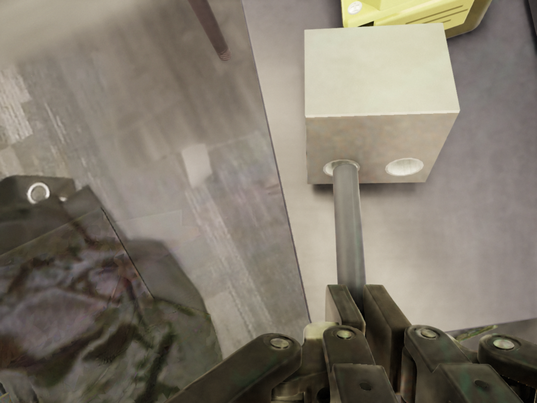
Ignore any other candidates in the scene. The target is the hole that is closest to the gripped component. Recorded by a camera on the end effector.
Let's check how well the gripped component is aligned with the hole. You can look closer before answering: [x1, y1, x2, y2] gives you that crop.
[280, 130, 410, 260]
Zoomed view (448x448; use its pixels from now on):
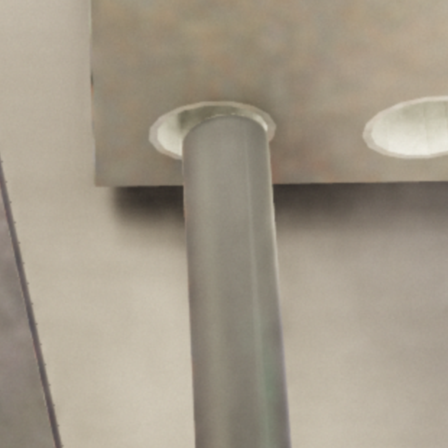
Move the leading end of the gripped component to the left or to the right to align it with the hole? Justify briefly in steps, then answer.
Leading end at (224, 129), hole at (211, 132)
Gap along the axis ≈ 0.6 mm
Pushed straight in, it lands at (224, 125)
Its miss has a component of 13.1 px to the right
Scale that way ≈ 7.64 px/mm
Offset = 13.1 / 7.64 = 1.7 mm
=> Left
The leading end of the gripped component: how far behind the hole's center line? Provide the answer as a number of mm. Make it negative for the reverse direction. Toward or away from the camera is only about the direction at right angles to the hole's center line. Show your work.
Leading end at (224, 129), hole at (211, 132)
Gap along the axis ≈ 0.6 mm
Pushed straight in, it lands at (224, 125)
Its miss has a component of 6.4 px toward the viewer
Scale that way ≈ 3.78 px/mm
Offset = 6.4 / 3.78 = 1.7 mm
=> -1.7
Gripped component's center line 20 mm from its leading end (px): (233, 265)
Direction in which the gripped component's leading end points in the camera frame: [0.02, -0.89, 0.45]
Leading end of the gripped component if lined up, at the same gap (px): (212, 136)
